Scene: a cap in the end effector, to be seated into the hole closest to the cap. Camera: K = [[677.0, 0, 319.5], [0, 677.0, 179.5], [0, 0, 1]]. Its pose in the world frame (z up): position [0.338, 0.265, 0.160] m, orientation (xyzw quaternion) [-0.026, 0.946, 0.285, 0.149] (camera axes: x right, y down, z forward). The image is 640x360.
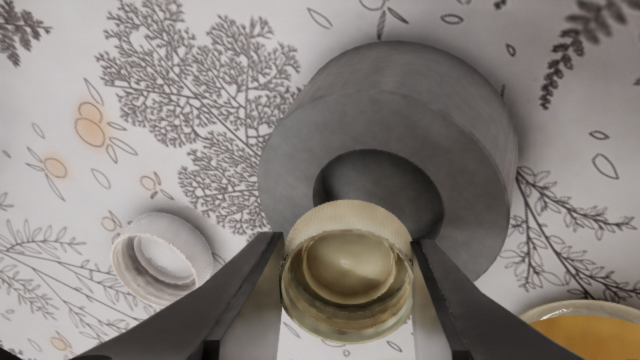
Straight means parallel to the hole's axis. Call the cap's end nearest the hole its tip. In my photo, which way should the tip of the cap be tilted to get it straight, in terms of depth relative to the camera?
Toward the camera

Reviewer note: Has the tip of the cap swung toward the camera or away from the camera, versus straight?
The tip has swung 11° away from the camera.

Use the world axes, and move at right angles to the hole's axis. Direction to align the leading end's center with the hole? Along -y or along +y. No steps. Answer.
-y

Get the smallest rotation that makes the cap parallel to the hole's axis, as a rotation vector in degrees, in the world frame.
[-7, 13, 0]

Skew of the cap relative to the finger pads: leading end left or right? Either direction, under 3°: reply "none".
none

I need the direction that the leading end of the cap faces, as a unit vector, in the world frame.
[0.23, 0.12, -0.97]

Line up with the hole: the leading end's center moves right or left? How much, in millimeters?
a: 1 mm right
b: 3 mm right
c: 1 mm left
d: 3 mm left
a

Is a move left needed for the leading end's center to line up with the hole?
No

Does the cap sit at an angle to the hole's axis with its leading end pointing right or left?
Left

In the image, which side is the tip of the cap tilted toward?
Left

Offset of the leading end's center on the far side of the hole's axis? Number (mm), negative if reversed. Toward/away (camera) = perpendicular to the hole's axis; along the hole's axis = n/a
6

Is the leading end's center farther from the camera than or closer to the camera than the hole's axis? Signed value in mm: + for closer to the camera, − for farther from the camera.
-6
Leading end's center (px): [349, 255]
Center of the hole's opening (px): [376, 207]
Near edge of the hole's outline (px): [398, 155]
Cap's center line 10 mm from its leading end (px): [348, 280]
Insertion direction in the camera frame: [0.30, -0.53, 0.79]
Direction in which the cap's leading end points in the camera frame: [0.07, -0.45, 0.89]
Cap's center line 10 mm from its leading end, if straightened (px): [337, 283]
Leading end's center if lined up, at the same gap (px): [362, 241]
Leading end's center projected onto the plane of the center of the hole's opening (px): [363, 221]
